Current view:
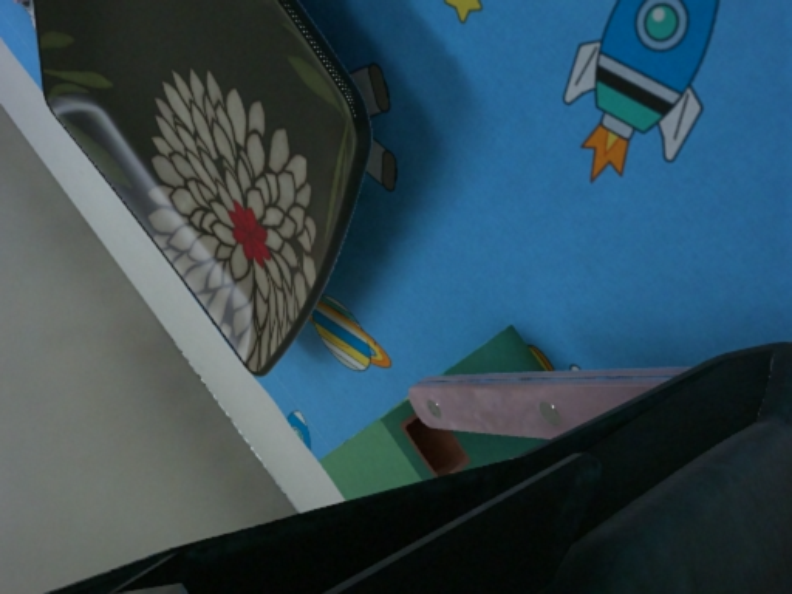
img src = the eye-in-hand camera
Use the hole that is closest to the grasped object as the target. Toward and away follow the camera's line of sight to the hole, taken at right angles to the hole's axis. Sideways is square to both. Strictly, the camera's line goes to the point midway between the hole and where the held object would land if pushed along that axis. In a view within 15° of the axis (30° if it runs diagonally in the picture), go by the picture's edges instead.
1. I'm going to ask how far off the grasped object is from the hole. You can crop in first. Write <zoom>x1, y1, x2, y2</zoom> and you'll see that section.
<zoom>280, 310, 500, 530</zoom>
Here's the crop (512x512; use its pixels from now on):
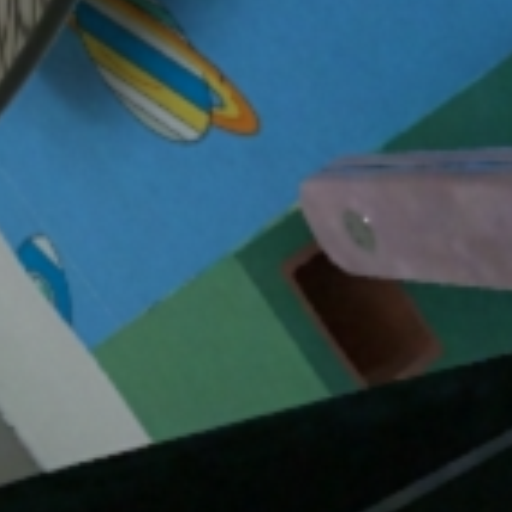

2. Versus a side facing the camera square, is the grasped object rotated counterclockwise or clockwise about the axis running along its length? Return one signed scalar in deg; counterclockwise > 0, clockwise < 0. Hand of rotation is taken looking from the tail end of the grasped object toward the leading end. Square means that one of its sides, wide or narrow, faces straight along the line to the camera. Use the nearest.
+32
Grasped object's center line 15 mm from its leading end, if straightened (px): (386, 177)

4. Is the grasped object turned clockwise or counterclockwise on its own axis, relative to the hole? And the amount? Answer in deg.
0°
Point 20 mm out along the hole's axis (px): (441, 270)
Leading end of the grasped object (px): (328, 214)

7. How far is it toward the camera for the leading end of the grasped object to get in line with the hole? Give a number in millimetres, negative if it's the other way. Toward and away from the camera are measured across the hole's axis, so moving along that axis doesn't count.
-3
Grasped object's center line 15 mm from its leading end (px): (395, 216)
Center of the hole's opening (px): (362, 309)

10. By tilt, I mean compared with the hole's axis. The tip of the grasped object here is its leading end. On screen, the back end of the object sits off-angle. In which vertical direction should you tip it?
Up

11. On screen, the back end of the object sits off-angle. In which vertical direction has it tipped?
Down
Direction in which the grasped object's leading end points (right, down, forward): [-0.45, 0.12, 0.89]
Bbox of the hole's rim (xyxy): [288, 226, 435, 395]
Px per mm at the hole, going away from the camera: 7.3
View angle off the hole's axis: 29°
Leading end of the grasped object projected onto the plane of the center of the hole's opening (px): (298, 234)
